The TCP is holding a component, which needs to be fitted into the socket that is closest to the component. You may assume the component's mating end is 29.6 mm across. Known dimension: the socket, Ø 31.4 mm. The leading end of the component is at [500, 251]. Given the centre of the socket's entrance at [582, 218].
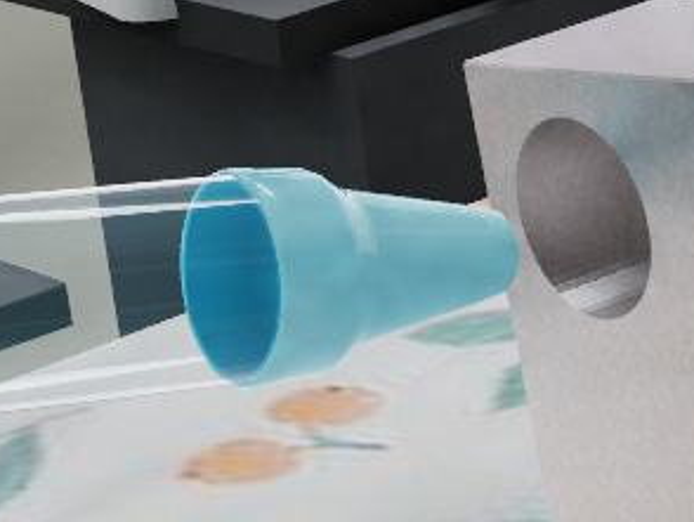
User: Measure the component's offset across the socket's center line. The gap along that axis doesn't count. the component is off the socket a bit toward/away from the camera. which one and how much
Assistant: away, 4 mm

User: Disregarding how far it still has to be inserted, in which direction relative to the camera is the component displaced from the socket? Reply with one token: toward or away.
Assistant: away
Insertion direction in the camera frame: [0.81, -0.26, 0.53]
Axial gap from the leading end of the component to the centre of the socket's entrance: 13 mm
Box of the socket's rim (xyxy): [516, 117, 651, 319]
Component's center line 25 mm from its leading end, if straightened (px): [365, 300]
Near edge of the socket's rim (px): [640, 197]
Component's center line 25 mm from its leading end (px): [355, 266]

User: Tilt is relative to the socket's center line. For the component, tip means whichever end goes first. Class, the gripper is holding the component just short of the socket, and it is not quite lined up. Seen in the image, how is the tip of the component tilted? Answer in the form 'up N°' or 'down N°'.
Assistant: down 12°

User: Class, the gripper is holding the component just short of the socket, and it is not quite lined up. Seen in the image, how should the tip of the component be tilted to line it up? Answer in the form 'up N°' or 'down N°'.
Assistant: up 12°
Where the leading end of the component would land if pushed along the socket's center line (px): [570, 225]
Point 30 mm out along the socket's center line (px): [422, 276]
